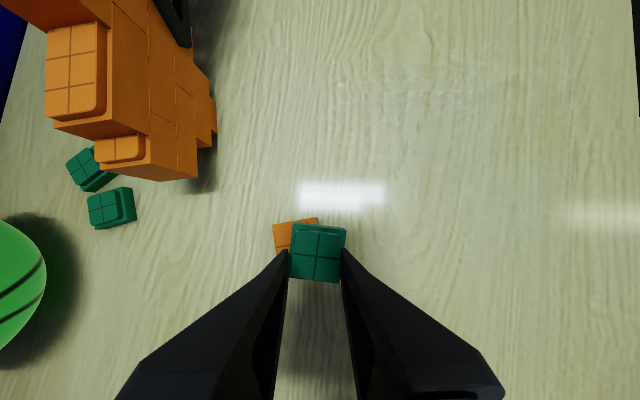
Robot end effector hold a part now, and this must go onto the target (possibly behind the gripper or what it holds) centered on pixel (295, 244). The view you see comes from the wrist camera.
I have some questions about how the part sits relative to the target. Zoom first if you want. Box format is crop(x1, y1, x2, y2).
crop(250, 150, 410, 310)
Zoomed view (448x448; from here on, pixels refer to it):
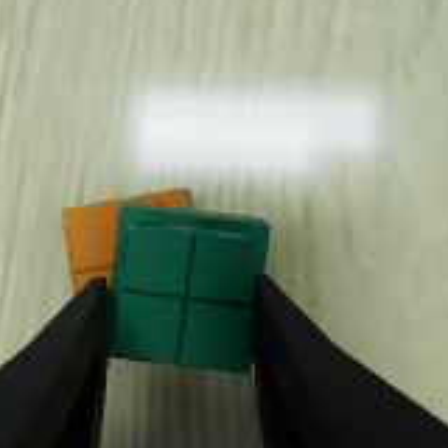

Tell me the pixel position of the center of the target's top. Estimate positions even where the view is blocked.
(126, 263)

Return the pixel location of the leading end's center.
(185, 278)

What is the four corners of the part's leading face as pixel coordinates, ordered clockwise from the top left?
(124, 200), (264, 218), (245, 356), (106, 339)

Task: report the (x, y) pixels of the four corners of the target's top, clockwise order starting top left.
(64, 218), (170, 199), (189, 310), (80, 328)

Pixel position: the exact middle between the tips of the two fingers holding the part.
(180, 297)

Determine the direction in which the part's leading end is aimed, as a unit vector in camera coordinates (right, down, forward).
[-0.03, -0.01, 1.00]

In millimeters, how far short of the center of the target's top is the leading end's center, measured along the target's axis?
Unclear when looking along the axis: roughly 2 to 17 mm. A look from the side would help.

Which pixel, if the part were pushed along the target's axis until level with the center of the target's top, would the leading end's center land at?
(189, 273)

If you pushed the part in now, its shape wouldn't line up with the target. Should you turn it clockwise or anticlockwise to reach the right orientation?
Turn it anticlockwise.

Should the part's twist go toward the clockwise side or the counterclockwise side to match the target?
counterclockwise

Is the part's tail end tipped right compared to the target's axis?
Yes

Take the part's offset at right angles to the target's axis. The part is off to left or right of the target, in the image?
Right

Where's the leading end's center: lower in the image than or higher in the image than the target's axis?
Lower

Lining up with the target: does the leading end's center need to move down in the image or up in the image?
Up

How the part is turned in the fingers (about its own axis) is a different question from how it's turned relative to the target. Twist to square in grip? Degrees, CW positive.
-8.3°

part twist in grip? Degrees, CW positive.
+8.3°

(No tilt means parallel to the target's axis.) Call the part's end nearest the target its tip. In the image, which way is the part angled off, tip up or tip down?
Tip up

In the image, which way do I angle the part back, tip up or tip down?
Tip down
